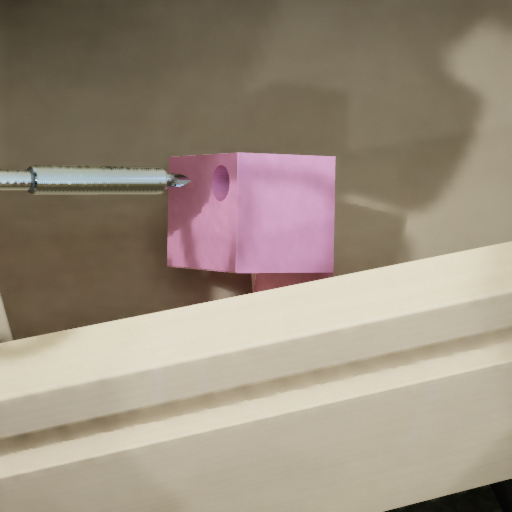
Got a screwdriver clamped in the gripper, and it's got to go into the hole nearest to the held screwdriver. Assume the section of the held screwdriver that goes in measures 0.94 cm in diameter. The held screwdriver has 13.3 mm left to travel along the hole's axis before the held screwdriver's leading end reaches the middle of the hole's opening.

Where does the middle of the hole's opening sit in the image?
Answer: (220, 183)

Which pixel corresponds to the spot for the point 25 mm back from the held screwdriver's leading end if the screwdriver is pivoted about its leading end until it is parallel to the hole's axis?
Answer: (123, 178)

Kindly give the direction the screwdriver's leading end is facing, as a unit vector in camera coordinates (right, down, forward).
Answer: [0.86, -0.03, 0.51]

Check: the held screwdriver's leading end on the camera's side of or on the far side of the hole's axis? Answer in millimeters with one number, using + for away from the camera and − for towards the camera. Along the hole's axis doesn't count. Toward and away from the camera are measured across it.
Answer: -2.9

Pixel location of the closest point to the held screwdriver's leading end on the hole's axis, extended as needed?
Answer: (186, 182)

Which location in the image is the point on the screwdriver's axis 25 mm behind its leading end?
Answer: (123, 180)

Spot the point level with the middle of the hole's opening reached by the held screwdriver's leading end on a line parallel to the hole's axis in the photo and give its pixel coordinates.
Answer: (224, 181)

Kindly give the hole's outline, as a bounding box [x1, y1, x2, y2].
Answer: [212, 164, 229, 201]

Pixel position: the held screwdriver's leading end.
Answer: (190, 180)

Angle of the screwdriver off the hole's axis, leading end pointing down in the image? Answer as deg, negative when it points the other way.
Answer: -1
